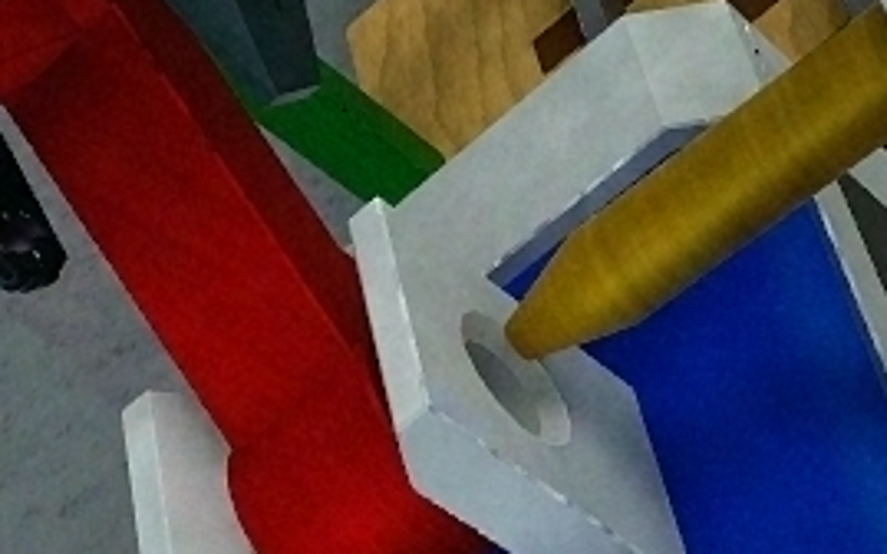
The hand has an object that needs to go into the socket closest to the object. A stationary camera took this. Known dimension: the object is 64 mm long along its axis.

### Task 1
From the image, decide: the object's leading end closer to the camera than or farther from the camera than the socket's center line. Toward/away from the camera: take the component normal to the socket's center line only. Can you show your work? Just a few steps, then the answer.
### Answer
Leading end at (518, 342), socket at (513, 379)
Gap along the axis ≈ 0.4 mm
Pushed straight in, it lands at (513, 345)
Its miss has a component of 20.0 px farther from the camera
Scale that way ≈ 4.66 px/mm
Offset = 20.0 / 4.66 = 4.3 mm
Final answer: farther
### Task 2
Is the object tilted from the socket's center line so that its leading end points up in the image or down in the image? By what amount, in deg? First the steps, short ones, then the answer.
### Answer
Leading end at (518, 342)
30 mm back along its center line: (855, 92)
If it were straight, that would be at (852, 87)
The difference has a component of 5.1 px down in the image
At about 14.85 px/mm, that's 5.1 / 14.85 = 0.3 mm
Its back end leans asin(0.3 / 30) = 1° that way, so its leading end points up in the image
Final answer: up, 1°
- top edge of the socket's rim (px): (470, 320)
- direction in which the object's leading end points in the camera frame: [-0.76, 0.53, 0.37]
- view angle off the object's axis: 71°
